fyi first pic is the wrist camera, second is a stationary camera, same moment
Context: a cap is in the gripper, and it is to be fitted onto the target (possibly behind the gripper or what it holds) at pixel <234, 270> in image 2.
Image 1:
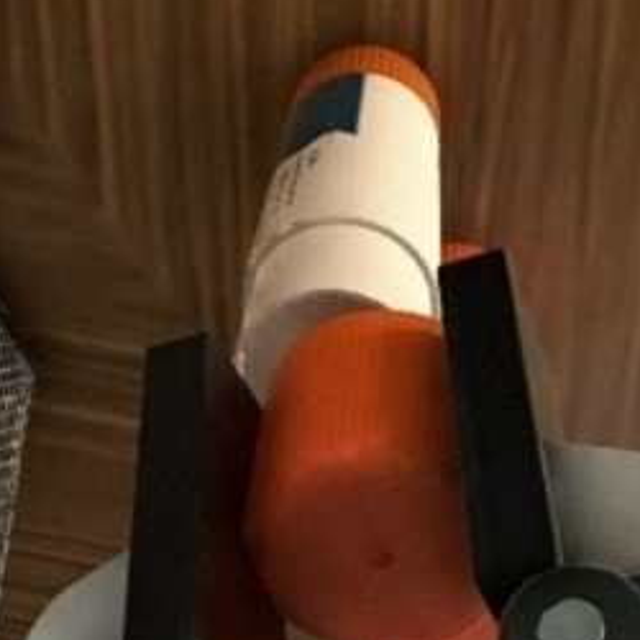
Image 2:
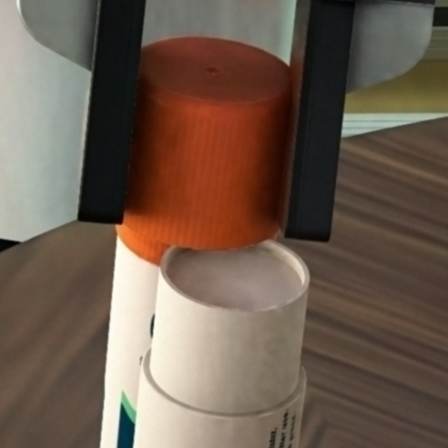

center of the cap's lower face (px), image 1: [387, 412]
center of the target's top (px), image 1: [330, 378]
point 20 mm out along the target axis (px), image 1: [318, 471]
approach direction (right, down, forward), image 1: [0.07, -0.45, 0.89]
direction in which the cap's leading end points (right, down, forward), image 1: [0.08, -0.52, 0.85]
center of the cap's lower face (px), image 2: [195, 210]
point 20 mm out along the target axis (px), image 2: [246, 161]
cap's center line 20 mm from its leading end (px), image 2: [210, 95]
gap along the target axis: 10.2 mm
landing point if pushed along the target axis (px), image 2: [189, 264]
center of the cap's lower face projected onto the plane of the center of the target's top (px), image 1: [389, 368]
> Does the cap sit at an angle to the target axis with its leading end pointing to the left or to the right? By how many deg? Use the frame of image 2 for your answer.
left, 2 deg
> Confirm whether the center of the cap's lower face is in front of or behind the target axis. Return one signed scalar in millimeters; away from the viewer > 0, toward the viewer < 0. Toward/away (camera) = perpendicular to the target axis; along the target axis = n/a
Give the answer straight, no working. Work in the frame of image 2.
+0.3
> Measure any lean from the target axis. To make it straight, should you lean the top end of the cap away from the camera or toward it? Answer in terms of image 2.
toward
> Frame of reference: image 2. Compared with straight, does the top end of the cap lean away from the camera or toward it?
away
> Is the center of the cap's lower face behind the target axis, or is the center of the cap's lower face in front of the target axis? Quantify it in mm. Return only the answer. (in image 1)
in front, 2.2 mm
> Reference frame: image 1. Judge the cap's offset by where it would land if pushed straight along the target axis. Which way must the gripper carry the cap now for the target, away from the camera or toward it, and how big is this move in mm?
Away from the camera, 2.2 mm.
